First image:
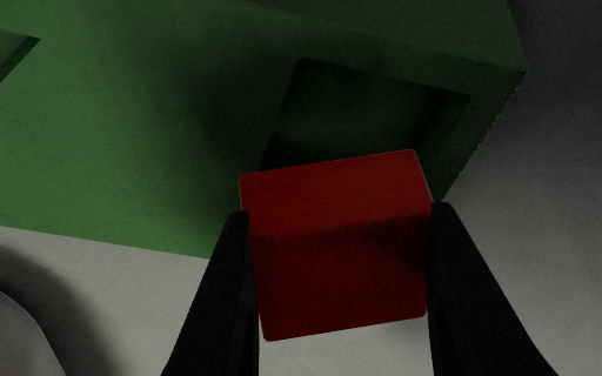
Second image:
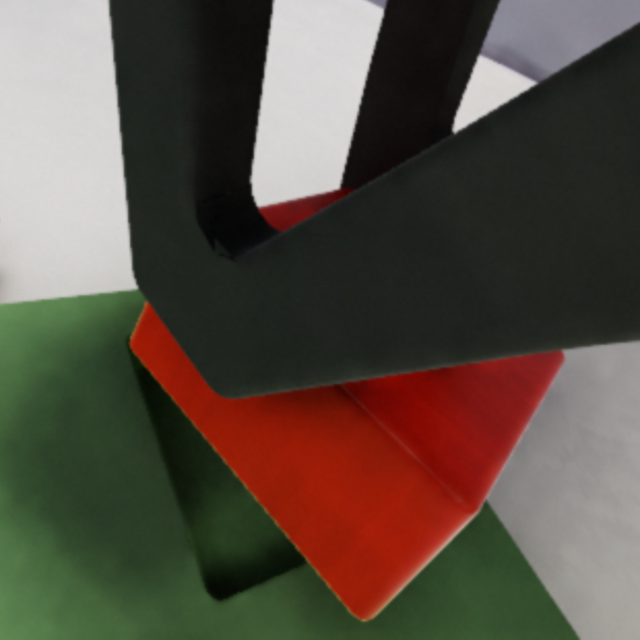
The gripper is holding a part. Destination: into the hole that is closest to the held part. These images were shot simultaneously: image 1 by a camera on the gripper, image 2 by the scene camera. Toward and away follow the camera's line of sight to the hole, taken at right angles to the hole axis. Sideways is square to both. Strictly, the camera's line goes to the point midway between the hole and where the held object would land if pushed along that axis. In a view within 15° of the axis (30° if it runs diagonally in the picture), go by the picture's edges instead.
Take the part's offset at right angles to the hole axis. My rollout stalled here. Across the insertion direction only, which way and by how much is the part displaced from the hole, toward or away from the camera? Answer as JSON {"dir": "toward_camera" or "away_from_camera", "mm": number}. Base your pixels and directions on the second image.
{"dir": "toward_camera", "mm": 7.2}

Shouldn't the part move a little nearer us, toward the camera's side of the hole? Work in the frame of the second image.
No

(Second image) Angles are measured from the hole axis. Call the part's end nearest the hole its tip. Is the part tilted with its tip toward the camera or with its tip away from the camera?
It's tilted 8° with its tip toward the camera.

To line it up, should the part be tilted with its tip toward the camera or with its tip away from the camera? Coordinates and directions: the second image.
Tilt it 8° with its tip away from the camera.

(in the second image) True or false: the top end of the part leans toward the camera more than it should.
False

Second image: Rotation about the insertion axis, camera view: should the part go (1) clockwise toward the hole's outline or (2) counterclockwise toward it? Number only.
1

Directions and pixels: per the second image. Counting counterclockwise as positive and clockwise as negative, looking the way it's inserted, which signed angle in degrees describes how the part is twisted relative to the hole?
20°

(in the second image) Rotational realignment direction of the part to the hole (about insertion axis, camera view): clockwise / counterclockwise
clockwise
